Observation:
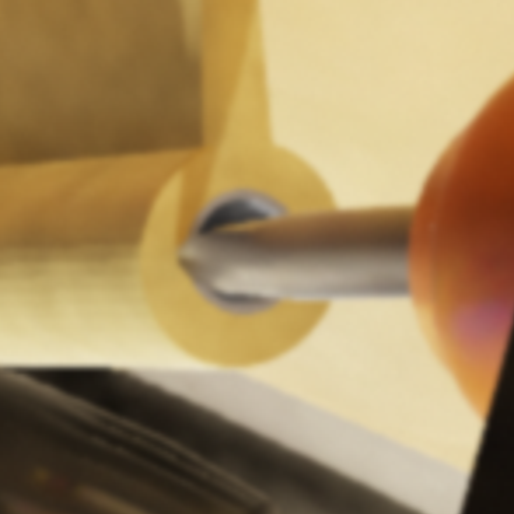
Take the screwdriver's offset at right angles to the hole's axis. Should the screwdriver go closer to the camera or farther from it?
Farther
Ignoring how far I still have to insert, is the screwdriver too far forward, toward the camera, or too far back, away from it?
It's too far forward.
